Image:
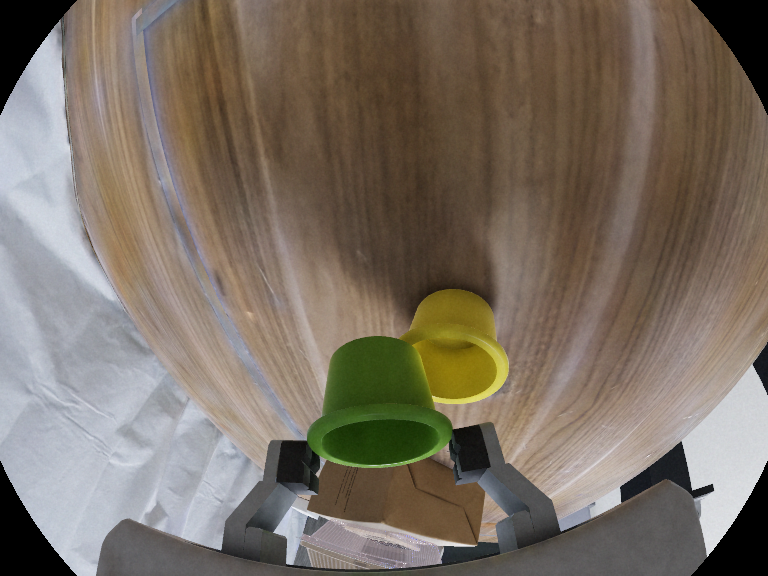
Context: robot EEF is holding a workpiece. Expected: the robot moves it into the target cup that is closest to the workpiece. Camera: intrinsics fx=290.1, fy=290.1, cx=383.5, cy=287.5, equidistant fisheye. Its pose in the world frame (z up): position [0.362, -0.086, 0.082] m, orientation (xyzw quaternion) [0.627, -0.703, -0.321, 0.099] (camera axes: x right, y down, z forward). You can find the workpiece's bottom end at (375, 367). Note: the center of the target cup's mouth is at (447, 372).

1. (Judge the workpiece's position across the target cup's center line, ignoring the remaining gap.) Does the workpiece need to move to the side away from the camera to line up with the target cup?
Yes
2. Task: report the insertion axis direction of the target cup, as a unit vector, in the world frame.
[0.00, 0.00, -1.00]
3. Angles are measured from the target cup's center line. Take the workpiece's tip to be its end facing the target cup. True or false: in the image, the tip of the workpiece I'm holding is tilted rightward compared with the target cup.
False
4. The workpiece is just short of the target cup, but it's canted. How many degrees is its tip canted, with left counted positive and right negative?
+19°
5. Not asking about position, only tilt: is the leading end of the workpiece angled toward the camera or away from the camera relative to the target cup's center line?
away
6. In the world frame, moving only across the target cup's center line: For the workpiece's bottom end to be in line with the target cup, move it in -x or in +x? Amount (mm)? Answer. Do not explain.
-x, 12.6 mm
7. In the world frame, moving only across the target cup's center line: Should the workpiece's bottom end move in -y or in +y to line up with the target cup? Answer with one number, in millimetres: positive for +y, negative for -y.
-28.7
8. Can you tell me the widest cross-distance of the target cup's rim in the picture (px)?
97 px
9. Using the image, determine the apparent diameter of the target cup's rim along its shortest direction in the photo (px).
60 px
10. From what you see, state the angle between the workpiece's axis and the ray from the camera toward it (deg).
52°
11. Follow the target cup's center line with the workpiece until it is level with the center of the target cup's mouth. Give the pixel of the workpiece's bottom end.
(381, 351)
